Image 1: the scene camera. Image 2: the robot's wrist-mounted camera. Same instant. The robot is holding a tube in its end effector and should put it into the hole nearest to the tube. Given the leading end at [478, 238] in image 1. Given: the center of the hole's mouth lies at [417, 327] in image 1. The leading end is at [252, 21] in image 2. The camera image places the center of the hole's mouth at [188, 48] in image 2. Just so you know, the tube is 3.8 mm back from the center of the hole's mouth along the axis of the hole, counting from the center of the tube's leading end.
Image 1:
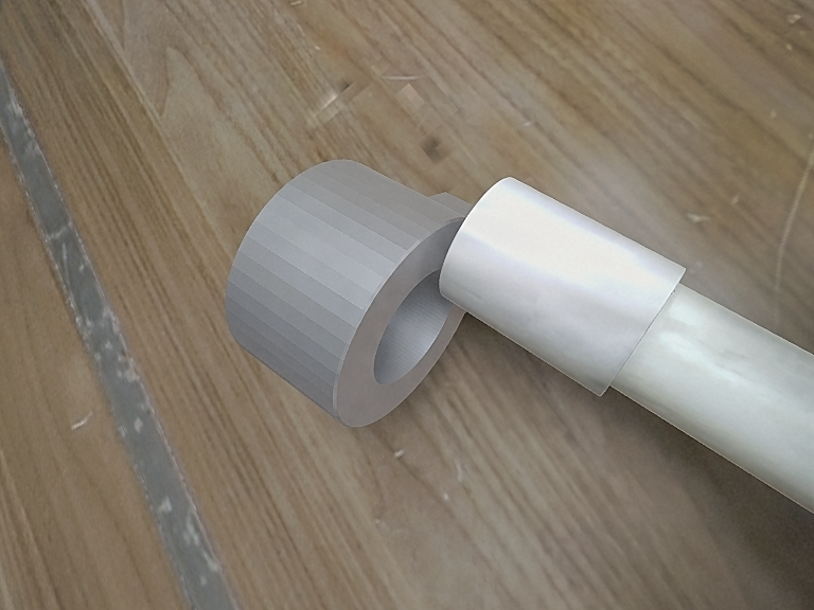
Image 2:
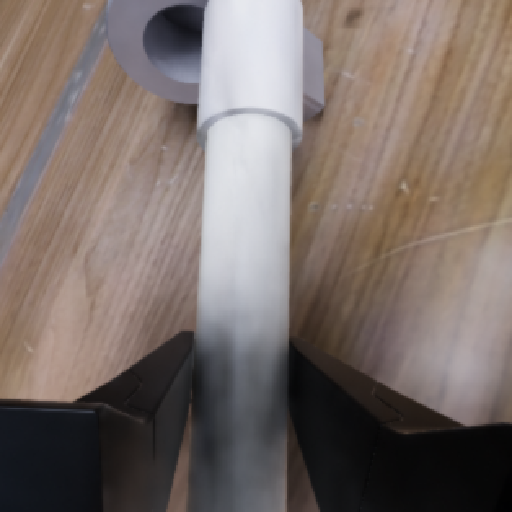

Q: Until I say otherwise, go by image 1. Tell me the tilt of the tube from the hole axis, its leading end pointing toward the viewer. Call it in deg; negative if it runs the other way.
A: 3
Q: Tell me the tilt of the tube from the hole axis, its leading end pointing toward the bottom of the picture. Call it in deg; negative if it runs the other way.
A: -2
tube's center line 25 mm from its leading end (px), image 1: [566, 290]
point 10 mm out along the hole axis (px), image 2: [187, 70]
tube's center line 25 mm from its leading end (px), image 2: [250, 87]
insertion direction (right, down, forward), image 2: [0.04, -0.97, 0.24]
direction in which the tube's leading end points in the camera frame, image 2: [0.05, -0.98, 0.17]
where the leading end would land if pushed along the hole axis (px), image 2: [253, 13]
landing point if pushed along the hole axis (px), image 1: [465, 232]
